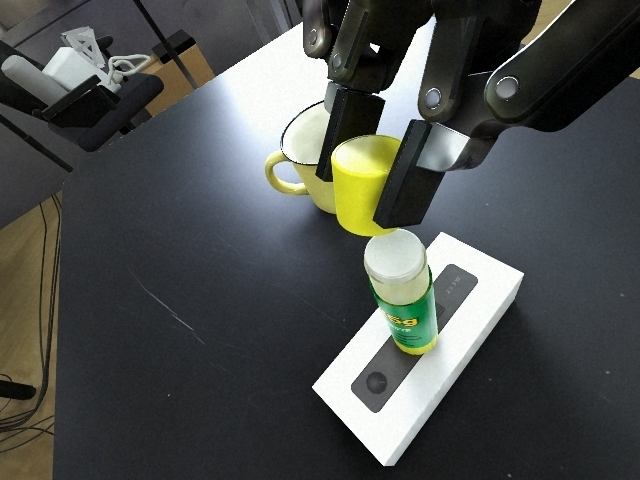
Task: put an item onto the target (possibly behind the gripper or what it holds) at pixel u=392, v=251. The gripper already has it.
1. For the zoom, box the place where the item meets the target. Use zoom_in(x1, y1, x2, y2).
zoom_in(310, 110, 500, 300)
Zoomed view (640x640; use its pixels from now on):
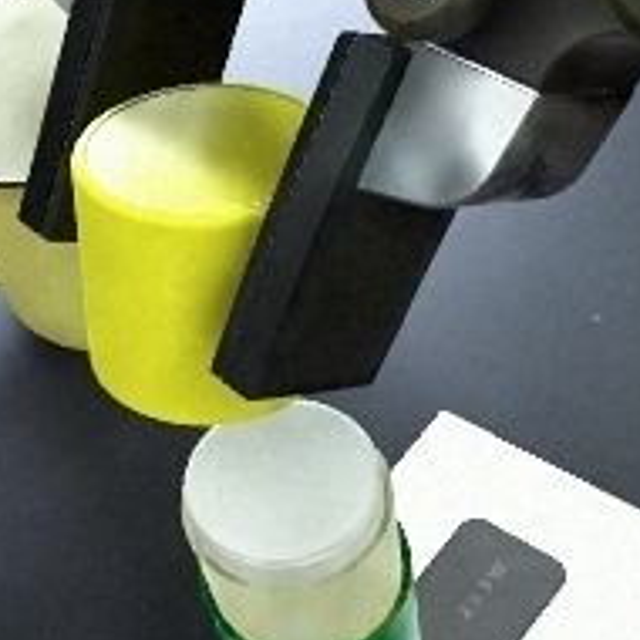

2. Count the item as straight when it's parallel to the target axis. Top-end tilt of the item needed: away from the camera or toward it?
The top end needs tilting 10° toward the camera.

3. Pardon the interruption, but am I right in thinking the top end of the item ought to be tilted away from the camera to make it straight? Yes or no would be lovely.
No

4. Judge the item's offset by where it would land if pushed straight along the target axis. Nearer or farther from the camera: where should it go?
nearer

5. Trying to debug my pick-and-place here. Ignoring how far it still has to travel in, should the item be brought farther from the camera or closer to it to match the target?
Closer

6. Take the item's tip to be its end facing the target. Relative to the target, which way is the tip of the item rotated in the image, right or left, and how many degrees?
Left, 13 degrees

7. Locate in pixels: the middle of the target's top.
[279, 477]

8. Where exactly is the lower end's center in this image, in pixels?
[207, 345]

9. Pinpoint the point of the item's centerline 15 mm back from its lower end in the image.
[206, 248]

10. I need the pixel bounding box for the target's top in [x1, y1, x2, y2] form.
[181, 396, 381, 565]

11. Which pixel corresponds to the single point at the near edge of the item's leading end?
[234, 424]

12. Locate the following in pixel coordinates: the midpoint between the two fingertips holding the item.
[180, 305]

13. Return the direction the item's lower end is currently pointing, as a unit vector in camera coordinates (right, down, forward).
[0.12, 0.71, 0.69]

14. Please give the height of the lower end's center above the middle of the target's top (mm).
9.0

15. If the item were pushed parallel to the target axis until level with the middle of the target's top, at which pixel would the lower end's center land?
[219, 385]
